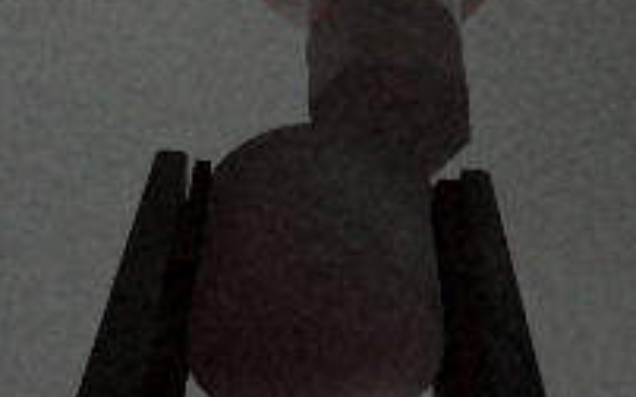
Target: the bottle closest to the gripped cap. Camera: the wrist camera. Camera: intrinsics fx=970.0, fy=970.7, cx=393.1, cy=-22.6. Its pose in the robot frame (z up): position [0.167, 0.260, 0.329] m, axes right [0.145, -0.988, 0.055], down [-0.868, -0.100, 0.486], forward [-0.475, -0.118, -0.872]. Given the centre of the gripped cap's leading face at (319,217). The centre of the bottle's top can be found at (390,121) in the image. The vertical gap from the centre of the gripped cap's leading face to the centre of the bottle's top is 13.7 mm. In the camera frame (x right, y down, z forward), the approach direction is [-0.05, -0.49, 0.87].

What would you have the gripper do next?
Move the gripped cap 10.3 mm to the right and 4.8 mm toward the viewer. Then push it straight on.

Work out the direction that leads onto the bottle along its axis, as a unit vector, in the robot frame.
[0.00, 0.00, -1.00]

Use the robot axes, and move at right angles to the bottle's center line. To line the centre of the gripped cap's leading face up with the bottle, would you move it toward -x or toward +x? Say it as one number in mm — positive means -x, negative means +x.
-6.3

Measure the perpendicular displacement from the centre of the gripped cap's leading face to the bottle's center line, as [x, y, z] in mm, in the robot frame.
[6.3, -9.4, 0.0]

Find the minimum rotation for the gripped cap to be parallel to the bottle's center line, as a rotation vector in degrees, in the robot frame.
[0, 0, 0]

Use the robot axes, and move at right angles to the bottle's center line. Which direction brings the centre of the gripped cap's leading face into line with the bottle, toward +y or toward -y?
-y
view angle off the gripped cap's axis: 43 deg
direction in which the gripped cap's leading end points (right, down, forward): [-0.05, -0.48, 0.87]
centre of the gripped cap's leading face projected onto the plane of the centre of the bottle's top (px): (320,151)
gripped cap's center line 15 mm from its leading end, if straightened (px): (317,305)
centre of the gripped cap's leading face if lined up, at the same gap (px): (396,186)
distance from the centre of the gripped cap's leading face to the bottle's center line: 11.3 mm
